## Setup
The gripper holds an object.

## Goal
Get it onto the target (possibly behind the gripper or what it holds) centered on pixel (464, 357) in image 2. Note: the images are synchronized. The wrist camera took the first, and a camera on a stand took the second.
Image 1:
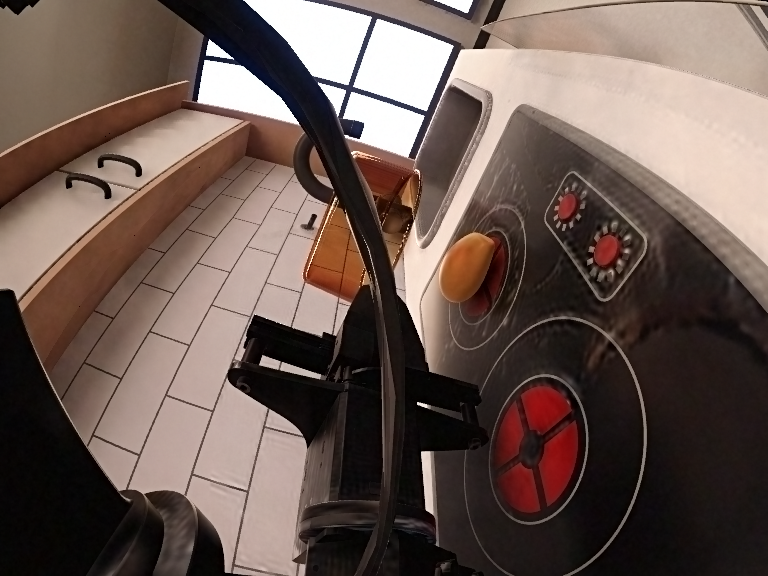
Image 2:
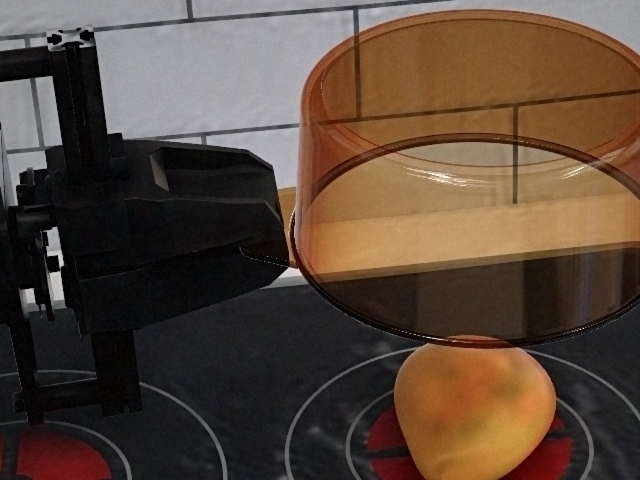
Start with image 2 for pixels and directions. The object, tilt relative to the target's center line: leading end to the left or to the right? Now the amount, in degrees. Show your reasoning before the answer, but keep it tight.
Leading end at (478, 233)
30 mm back along its center line: (482, 116)
If it were straight, that would be at (477, 111)
The difference has a component of 4.4 px to the right
At about 4.67 px/mm, that's 4.4 / 4.67 = 0.9 mm
Its tail end leans asin(0.9 / 30) = 2° that way, so its leading end points to the left
So: Left, 2°

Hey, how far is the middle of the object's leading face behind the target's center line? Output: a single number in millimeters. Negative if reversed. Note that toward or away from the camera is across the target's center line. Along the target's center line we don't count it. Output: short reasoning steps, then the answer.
Image 2: leading end at (478, 233), target at (464, 357)
Image 1: leading end at (388, 239), target at (444, 265)
Let g be the gap along the axis, d the offset away from image 2's camera, and s the offset to the right in image 2
s ≈ 3.2 mm
In image 2 it looks 28.1 mm out along the axis: 0.83 g + 0.56 d = 28.1
In image 1 it looks -4.7 mm across the axis (down is positive): 0.75 d - 0.66 s = -4.7
Solving: g = 36.2 mm, d = -3.5 mm
So: -3.5

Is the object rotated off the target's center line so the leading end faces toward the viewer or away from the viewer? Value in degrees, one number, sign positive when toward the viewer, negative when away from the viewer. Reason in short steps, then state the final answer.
Leading end at (478, 233)
30 mm back along its center line: (482, 116)
If it were straight, that would be at (477, 111)
The difference has a component of 4.8 px toward the viewer
At about 1.95 px/mm, that's 4.8 / 1.95 = 2.5 mm
Its tail end leans asin(2.5 / 30) = 5° that way, so its leading end points away from the viewer
So: -5

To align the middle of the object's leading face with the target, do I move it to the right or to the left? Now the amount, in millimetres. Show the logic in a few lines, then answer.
Leading end at (478, 233), target at (464, 357)
Gap along the axis ≈ 36.1 mm
Pushed straight on, it lands at (478, 365)
Its miss has a component of 13.6 px to the right
Scale that way ≈ 4.21 px/mm
Offset = 13.6 / 4.21 = 3.2 mm
So: Left, 3.2 mm
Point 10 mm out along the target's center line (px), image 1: (428, 260)
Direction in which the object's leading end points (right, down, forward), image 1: [0.91, 0.34, 0.23]
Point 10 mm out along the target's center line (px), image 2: (464, 322)
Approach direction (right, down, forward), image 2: [0.05, 0.87, 0.49]
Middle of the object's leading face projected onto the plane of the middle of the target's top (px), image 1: (446, 257)

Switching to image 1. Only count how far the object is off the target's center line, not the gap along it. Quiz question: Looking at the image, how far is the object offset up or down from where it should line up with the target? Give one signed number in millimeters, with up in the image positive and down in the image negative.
+4.7 mm

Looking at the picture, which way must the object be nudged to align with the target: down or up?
Down

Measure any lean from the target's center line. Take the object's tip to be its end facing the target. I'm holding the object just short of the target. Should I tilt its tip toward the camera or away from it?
Toward the camera.

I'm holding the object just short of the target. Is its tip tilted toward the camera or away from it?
Away from the camera.
